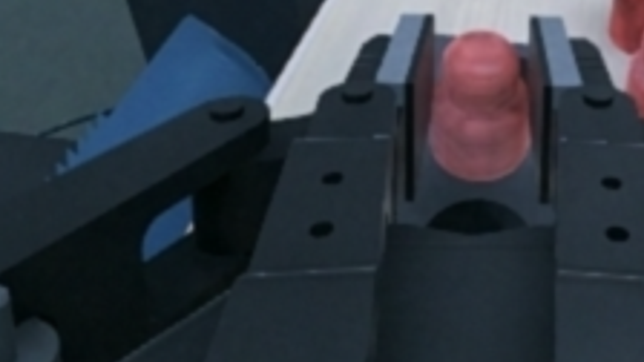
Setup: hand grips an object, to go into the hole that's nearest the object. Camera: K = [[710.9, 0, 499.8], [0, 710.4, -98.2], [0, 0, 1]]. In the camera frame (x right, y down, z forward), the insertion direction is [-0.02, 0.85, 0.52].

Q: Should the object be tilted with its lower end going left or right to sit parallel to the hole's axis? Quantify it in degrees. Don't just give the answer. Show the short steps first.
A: Lower end at (479, 138)
20 mm back along its center line: (480, 80)
If it were straight, that would be at (480, 75)
The difference has a component of 0.0 px left
At about 4.64 px/mm, that's 0.0 / 4.64 = 0.0 mm
Its upper end leans asin(0.0 / 20) = 0° that way
=> 0°

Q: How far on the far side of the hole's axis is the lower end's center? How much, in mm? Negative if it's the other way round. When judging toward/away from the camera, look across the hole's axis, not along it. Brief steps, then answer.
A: Lower end at (479, 138), hole at (477, 251)
Gap along the axis ≈ 27.0 mm
Pushed straight in, it lands at (479, 211)
Its miss has a component of 40.2 px away from the camera
Scale that way ≈ 3.75 px/mm
Offset = 40.2 / 3.75 = 10.7 mm
=> 10.7

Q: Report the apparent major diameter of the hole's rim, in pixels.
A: 120

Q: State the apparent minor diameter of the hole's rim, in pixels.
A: 113

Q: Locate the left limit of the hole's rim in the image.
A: (416, 252)

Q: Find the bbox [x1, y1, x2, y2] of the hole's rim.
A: [416, 199, 536, 312]

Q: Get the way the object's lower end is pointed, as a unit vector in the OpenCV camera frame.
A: [-0.02, 0.82, 0.57]
